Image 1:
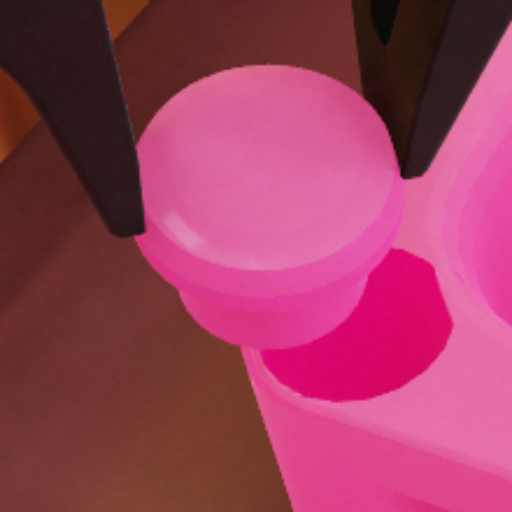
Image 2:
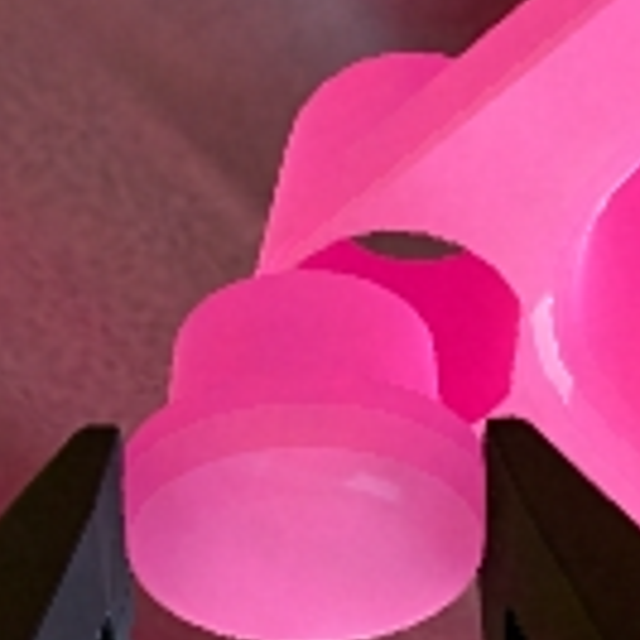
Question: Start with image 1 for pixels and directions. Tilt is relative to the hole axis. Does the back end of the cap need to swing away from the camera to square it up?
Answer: Yes
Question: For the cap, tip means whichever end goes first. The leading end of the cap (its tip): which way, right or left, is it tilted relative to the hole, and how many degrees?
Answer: Left, 7.0°
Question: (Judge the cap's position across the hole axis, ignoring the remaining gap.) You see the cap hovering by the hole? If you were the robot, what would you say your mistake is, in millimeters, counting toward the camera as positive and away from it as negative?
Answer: -3.5 mm
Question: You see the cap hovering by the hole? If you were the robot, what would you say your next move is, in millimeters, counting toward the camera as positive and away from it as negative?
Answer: +3.5 mm
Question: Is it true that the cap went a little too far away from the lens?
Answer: Yes
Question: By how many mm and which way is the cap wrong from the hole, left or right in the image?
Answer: 7.8 mm left
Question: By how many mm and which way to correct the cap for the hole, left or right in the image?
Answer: 7.8 mm right
